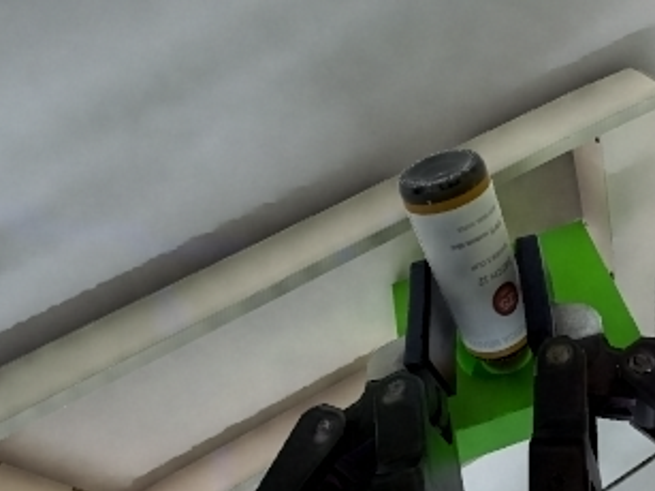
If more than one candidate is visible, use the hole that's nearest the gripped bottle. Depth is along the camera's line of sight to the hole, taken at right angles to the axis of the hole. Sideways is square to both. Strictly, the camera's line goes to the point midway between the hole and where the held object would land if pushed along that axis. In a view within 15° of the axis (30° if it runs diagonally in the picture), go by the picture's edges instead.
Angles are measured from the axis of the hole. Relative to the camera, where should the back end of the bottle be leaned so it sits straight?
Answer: Toward the camera
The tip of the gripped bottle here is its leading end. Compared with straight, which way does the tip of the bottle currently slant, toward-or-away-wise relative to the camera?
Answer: Toward the camera
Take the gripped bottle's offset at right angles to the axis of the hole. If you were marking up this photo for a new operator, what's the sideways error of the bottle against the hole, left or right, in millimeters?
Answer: Right, 3 mm
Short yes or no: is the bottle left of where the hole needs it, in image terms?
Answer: No
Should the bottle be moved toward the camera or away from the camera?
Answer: away from the camera
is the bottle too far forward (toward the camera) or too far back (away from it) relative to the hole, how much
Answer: too far forward, 11 mm
